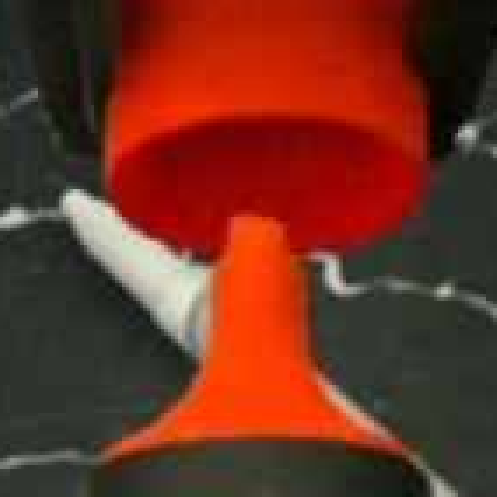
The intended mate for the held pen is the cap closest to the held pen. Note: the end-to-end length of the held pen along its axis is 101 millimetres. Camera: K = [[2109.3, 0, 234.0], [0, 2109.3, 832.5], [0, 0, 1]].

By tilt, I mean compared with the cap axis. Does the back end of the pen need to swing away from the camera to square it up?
No
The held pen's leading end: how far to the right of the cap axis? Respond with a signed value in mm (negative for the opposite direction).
-1
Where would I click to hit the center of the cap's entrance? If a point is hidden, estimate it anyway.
(264, 187)
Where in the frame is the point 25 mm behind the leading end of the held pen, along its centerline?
(255, 470)
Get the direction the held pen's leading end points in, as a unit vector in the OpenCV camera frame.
[0.01, -0.92, 0.39]
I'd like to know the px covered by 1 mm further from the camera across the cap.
8.8
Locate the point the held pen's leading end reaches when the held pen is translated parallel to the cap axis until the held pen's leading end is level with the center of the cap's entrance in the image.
(257, 189)
